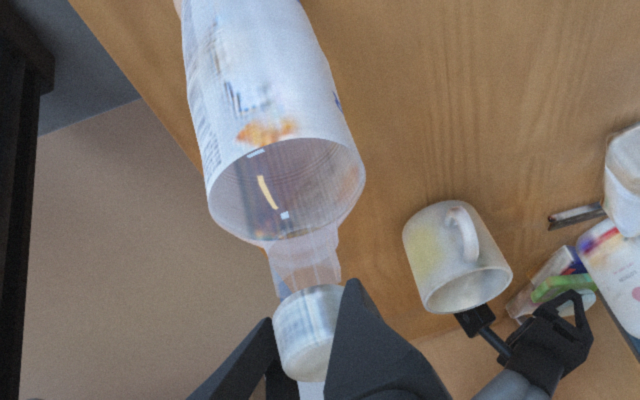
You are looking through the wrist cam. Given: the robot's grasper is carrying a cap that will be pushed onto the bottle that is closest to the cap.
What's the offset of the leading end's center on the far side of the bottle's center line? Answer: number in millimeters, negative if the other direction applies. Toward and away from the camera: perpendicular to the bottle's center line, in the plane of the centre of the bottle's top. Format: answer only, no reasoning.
+2

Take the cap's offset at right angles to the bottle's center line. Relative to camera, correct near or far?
Near

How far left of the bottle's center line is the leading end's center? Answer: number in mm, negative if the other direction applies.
0

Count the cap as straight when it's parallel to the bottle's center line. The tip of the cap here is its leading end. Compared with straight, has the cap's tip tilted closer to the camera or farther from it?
Farther from the camera.

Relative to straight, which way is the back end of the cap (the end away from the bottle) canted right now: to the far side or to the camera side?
Camera side
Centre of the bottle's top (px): (308, 283)
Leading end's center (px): (315, 308)
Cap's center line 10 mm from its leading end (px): (322, 334)
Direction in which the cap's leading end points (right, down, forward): [-0.23, -0.70, 0.67]
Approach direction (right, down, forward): [-0.24, -0.78, 0.58]
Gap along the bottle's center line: 9 mm
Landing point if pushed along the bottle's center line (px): (309, 285)
